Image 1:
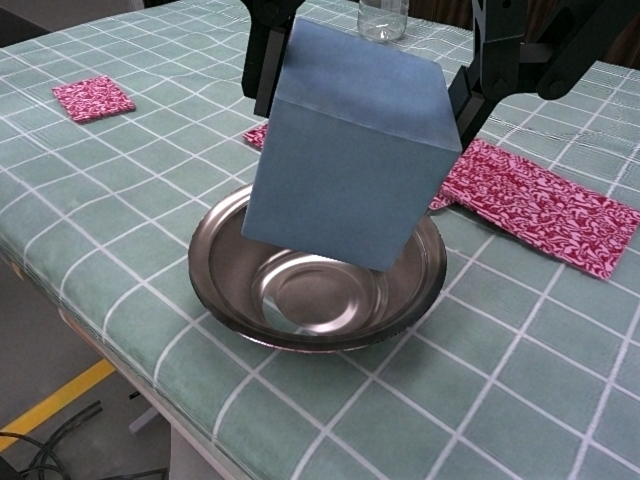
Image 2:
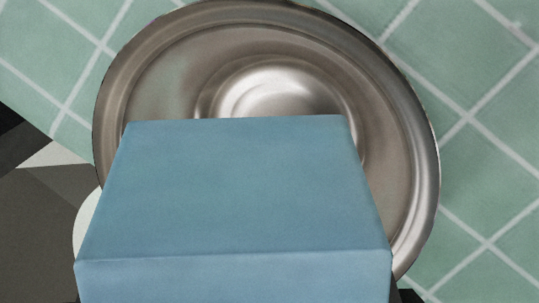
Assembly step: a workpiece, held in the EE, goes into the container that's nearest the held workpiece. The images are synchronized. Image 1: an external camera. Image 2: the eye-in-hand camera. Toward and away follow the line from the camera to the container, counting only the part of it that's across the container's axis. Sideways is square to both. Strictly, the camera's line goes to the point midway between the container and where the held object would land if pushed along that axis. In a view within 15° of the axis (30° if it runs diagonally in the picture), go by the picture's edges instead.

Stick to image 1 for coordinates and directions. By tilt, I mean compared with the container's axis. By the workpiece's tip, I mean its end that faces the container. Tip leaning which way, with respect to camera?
Away from the camera.
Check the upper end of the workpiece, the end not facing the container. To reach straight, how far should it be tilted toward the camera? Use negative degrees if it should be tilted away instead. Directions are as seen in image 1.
-4.0°
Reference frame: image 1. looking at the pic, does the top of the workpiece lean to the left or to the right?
right
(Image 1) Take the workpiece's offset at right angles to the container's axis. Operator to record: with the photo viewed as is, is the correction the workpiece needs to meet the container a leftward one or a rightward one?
Leftward
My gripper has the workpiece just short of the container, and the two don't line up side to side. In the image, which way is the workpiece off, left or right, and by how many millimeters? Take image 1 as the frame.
Right, 2 mm
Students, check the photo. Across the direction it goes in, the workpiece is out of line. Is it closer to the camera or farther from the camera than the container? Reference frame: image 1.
Farther
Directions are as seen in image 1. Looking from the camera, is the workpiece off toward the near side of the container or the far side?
Far side
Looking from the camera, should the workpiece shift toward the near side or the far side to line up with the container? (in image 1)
Near side
